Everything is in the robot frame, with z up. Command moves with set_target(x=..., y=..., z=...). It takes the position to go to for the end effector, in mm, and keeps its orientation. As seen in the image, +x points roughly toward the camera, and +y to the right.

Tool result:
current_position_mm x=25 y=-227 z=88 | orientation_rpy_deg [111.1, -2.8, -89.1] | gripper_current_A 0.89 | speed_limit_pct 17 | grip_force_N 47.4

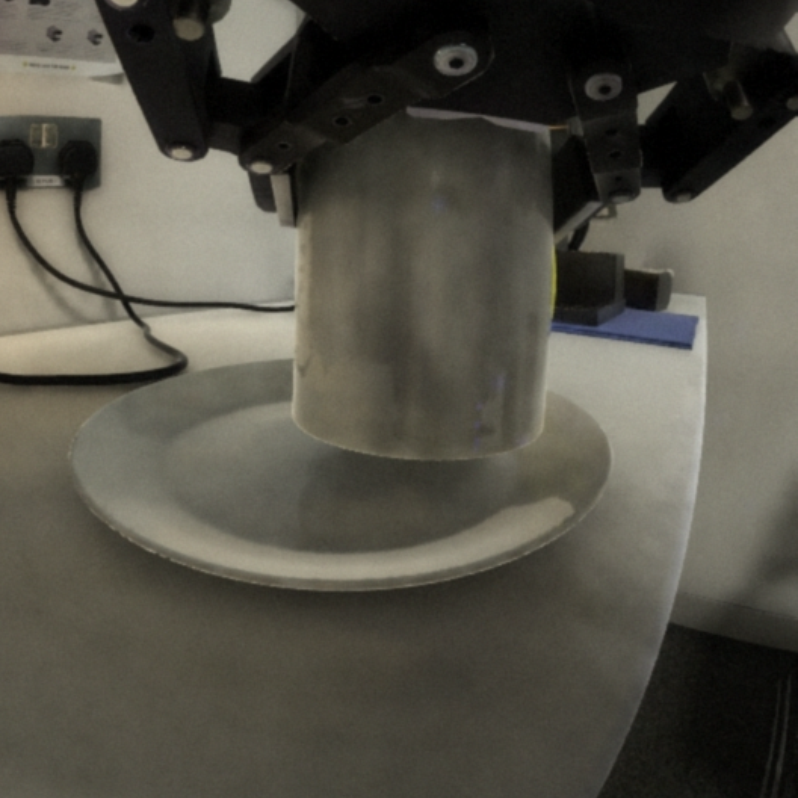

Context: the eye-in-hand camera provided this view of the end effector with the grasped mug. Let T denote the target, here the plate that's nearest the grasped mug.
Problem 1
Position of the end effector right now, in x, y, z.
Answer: x=25 y=-227 z=88
